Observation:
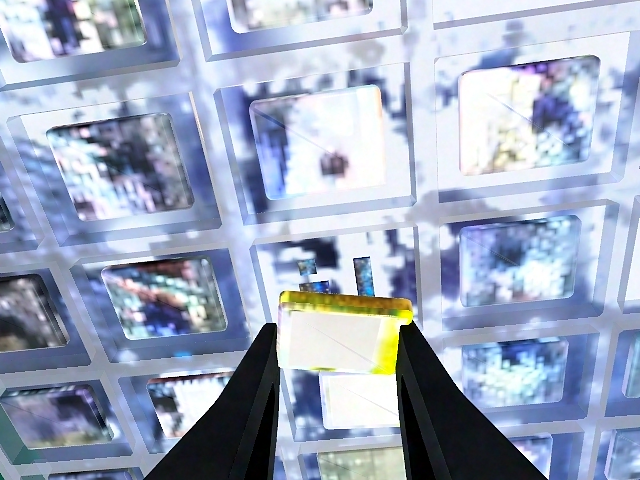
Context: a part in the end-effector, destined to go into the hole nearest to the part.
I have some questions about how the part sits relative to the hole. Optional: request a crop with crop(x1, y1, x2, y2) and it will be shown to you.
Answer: crop(230, 150, 530, 450)
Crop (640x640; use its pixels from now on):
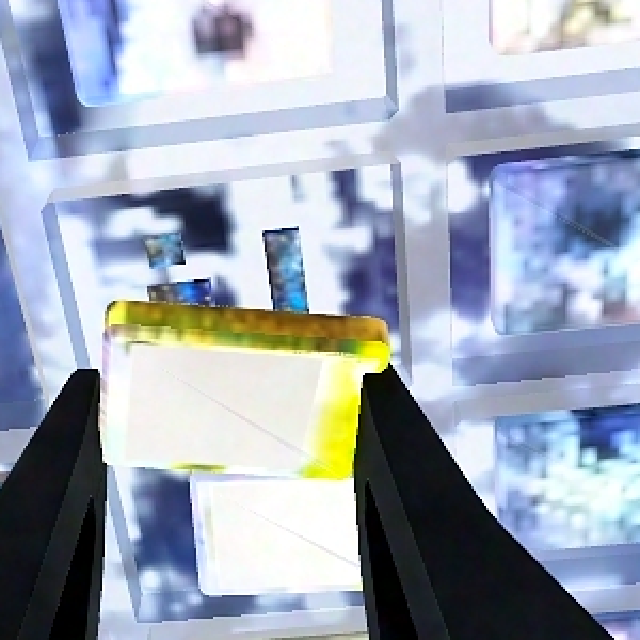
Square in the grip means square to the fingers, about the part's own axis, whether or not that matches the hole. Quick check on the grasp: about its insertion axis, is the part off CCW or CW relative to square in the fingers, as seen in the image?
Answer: CW
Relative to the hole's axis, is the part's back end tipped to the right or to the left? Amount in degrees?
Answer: 1° left
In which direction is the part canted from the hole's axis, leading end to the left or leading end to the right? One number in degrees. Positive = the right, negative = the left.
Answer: 1
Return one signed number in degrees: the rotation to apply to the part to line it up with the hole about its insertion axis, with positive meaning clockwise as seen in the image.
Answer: -13
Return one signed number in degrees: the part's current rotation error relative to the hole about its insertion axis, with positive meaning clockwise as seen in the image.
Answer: 13
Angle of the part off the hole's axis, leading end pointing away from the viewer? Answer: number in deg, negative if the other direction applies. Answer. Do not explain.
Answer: -13
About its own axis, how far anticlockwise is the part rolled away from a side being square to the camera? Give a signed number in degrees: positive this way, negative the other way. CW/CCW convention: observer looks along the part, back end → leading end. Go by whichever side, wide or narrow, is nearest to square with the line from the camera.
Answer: -7
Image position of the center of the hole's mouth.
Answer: x=234, y=301
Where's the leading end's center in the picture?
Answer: x=236, y=377
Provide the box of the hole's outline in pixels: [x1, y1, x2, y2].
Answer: [37, 162, 413, 422]
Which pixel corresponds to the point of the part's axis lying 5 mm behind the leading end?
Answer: x=236, y=410
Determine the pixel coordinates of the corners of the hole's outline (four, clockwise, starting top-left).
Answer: x=37, y=203, x=401, y=162, x=413, y=391, x=89, y=422
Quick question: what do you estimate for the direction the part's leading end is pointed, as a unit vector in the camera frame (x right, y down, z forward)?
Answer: [0.02, -0.66, 0.75]
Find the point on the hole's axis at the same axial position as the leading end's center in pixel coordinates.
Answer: x=236, y=378
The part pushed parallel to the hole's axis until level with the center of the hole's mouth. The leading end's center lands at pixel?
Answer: x=234, y=300
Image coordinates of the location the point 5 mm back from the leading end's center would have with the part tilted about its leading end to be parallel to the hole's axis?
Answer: x=237, y=403
